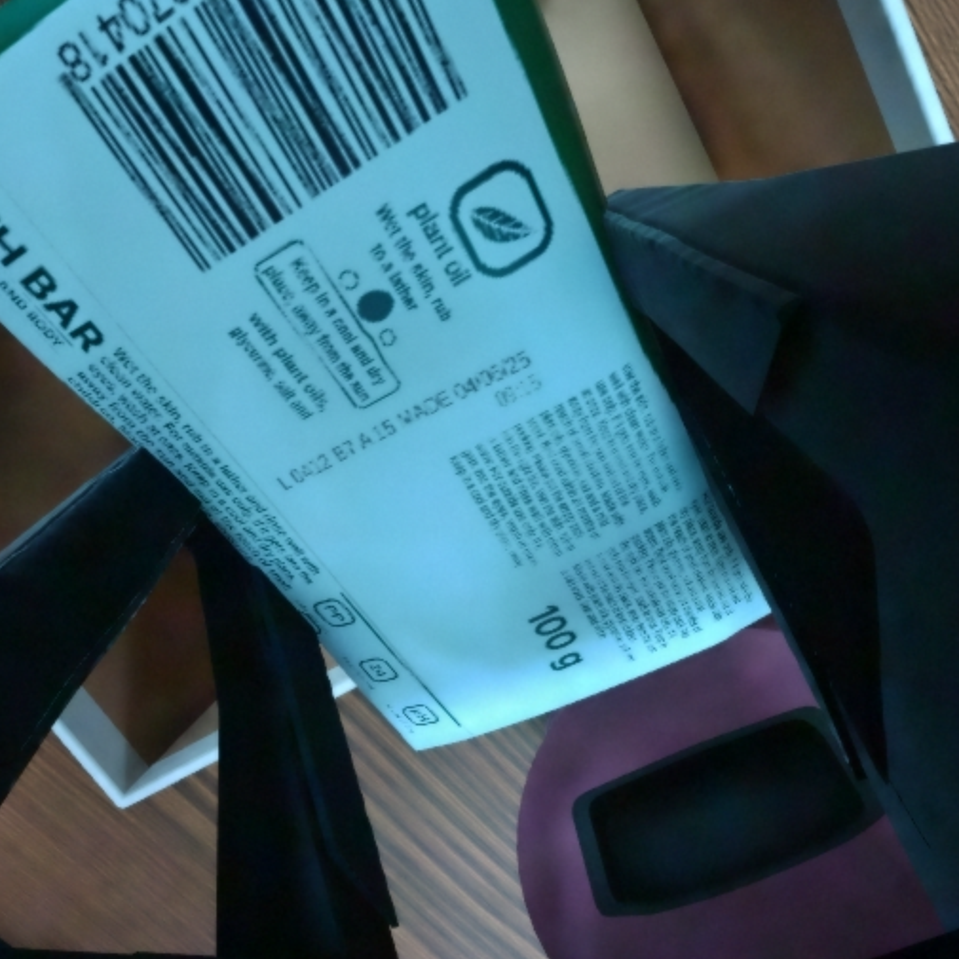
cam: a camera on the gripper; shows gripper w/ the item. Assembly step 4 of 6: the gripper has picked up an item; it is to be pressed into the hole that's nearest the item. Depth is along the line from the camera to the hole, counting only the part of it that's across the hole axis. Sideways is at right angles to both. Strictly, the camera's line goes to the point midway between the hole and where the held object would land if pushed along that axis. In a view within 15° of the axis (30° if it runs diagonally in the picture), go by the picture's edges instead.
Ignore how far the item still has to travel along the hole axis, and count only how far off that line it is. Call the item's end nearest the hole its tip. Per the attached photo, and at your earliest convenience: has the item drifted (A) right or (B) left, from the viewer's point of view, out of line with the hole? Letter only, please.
B
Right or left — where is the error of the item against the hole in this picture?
Left
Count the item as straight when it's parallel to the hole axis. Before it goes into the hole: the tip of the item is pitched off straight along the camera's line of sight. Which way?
Toward the lens
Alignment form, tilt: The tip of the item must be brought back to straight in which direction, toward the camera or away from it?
The tip must be brought back 12° away from the camera.
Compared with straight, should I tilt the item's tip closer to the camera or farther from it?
Farther from the camera.
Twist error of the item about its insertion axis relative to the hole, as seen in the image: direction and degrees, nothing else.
clockwise 4°
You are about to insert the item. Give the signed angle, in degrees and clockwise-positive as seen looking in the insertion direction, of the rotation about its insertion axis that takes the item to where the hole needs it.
-4°
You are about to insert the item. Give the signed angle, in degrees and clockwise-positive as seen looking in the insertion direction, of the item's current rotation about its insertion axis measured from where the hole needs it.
+4°
